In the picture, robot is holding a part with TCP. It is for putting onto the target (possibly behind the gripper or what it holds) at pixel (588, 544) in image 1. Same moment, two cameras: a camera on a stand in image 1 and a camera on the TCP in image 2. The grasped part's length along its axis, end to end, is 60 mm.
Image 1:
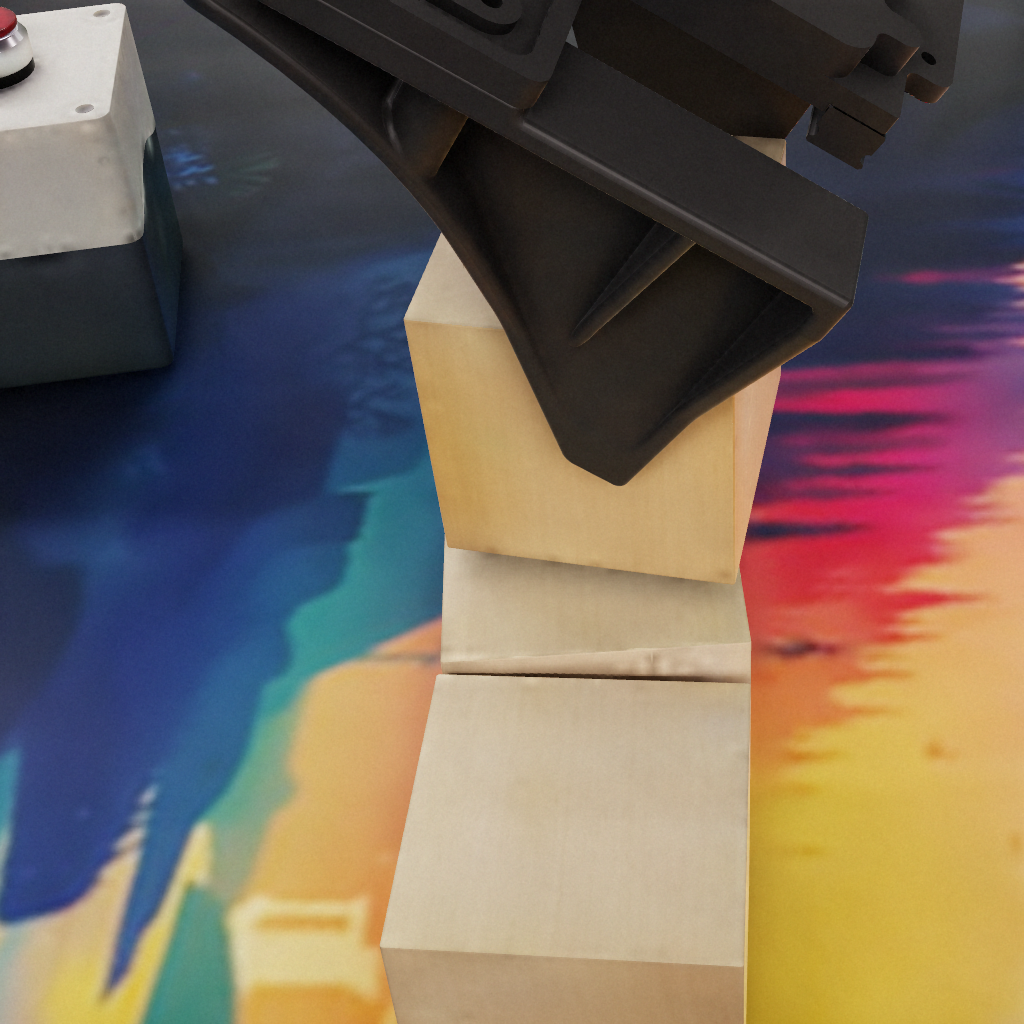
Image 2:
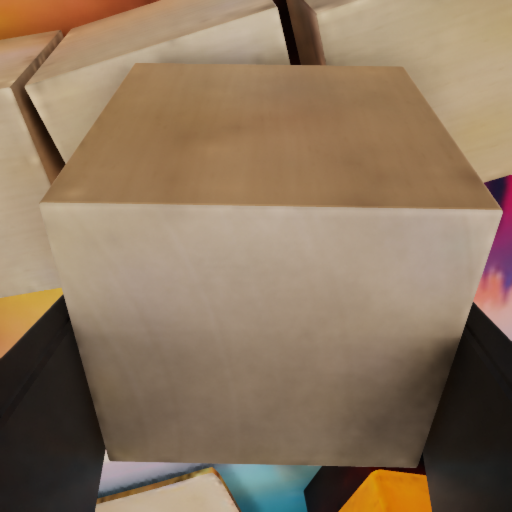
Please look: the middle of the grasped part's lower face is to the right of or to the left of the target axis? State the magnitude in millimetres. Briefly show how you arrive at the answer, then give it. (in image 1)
Leading end at x=619, y=458, target at x=588, y=544
Gap along the axis ≈ 7.3 mm
Pushed straight on, it lands at x=621, y=486
Its miss has a component of 36.5 px to the right
Scale that way ≈ 4.97 px/mm
Offset = 36.5 / 4.97 = 7.3 mm
Answer: Right, 7.3 mm

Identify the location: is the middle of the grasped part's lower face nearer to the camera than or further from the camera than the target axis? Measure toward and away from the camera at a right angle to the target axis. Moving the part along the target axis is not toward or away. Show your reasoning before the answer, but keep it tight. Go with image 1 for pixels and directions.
Image 1: leading end at x=619, y=458, target at x=588, y=544
Image 2: leading end at x=266, y=180, target at x=190, y=161
Let g be the gap along the axis, d the offset away from image 1's camera, and s the offset to the right in image 1
s ≈ 7.3 mm
In image 1 it looks 16.8 mm out along the axis: 0.74 g + 0.67 d - 0.01 s = 16.8
In image 2 it looks 18.5 mm across the axis (right is positive): 0.95 d + 0.32 s = 18.5
Solving: g = 7.4 mm, d = 17.0 mm
Answer: Further

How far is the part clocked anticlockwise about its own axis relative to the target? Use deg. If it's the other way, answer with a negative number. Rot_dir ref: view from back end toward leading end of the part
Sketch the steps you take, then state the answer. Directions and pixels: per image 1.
Across its leading end, its midline runs from x=485, y=443 to x=759, y=474
Matched to the target, that would run from x=480, y=470 to x=760, y=447
So it's rolled about 16° clockwise
Answer: -16

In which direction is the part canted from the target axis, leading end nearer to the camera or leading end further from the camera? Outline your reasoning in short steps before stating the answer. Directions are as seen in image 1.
Leading end at x=619, y=458
10 mm back along its center line: x=616, y=423
If it were straight, that would be at x=617, y=419
The difference has a component of 3.7 px nearer to the camera
At about 3.1 px/mm, that's 3.7 / 3.1 = 1.2 mm
Its back end leans asin(1.2 / 10) = 7° that way, so its leading end points further from the camera
Answer: Further

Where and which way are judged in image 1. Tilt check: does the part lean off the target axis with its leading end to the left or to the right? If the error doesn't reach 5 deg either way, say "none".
none
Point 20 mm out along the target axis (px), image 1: x=582, y=466
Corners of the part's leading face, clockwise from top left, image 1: x=519, y=348, x=781, y=374, x=734, y=586, x=446, y=548
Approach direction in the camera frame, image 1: [0.09, 0.75, 0.65]
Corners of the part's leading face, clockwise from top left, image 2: x=134, y=62, x=404, y=65, x=368, y=272, x=160, y=269
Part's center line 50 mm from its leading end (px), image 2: x=265, y=320
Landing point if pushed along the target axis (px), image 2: x=263, y=167
